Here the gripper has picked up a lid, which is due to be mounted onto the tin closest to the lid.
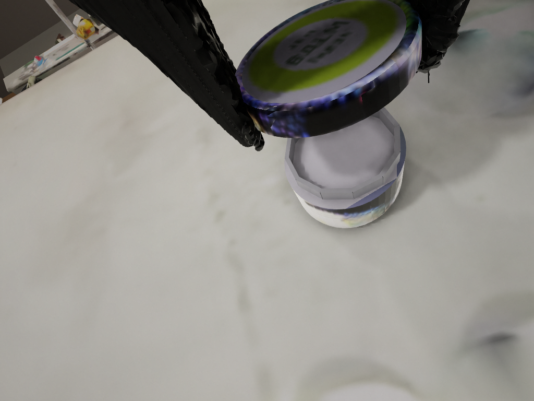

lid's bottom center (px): (323, 72)
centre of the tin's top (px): (339, 142)
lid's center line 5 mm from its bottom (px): (318, 52)
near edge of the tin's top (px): (350, 192)
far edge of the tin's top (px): (330, 100)
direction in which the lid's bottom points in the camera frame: [0.37, 0.56, 0.74]
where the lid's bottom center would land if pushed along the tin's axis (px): (338, 141)
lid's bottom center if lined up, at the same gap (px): (324, 73)

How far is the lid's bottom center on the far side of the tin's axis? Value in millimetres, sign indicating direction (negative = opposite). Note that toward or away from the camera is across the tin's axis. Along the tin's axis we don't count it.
0

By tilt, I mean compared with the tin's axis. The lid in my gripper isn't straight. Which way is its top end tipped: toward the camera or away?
Away from the camera.

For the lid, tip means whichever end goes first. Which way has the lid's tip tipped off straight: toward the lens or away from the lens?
Toward the lens, by 11°.

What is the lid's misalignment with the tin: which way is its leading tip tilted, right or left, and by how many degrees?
Right, 2 degrees

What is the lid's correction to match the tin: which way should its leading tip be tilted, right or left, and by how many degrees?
Left, 2 degrees
